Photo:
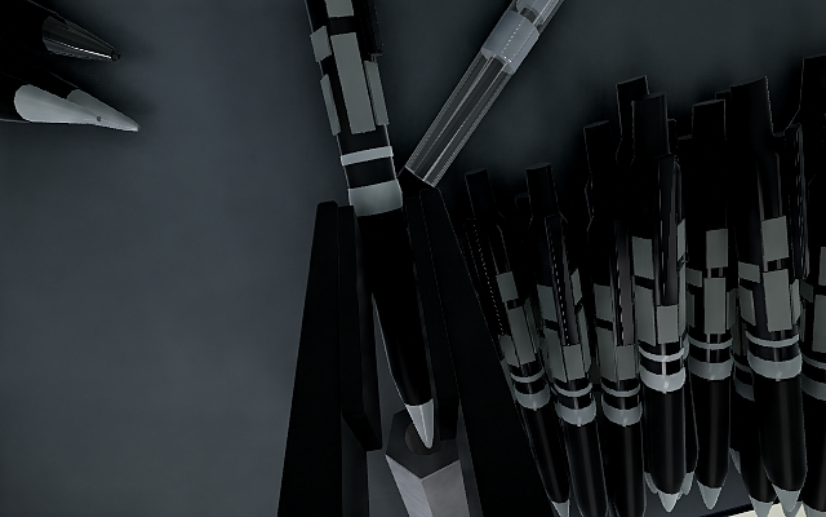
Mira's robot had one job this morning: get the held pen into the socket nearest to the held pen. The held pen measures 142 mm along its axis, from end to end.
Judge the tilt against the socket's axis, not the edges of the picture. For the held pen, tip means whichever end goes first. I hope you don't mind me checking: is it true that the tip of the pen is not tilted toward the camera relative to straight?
No
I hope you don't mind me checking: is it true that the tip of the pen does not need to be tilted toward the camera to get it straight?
Yes
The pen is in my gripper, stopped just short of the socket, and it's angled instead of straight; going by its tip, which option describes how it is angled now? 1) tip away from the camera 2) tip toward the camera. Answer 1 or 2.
2
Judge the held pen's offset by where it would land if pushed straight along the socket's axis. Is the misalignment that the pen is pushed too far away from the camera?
No
